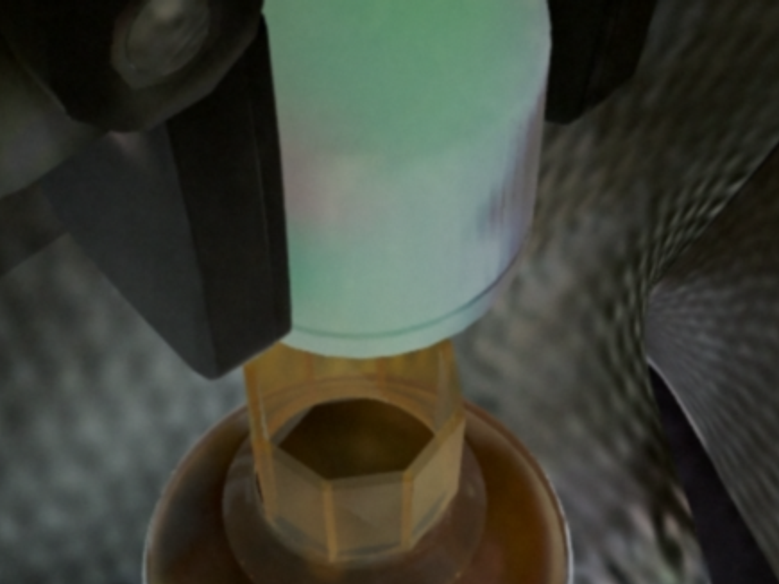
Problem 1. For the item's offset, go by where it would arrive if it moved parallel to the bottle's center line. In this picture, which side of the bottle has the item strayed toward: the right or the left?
It has strayed toward the right.

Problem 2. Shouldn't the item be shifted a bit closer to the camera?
No

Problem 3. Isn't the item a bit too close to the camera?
Yes

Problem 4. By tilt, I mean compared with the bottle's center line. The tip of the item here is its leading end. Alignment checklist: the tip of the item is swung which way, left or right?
right

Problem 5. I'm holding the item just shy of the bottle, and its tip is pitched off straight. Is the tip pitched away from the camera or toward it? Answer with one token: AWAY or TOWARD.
TOWARD

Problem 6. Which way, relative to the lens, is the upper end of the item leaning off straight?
Away from the lens

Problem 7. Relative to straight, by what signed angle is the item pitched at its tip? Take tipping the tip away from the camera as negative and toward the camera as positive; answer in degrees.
+2.4°
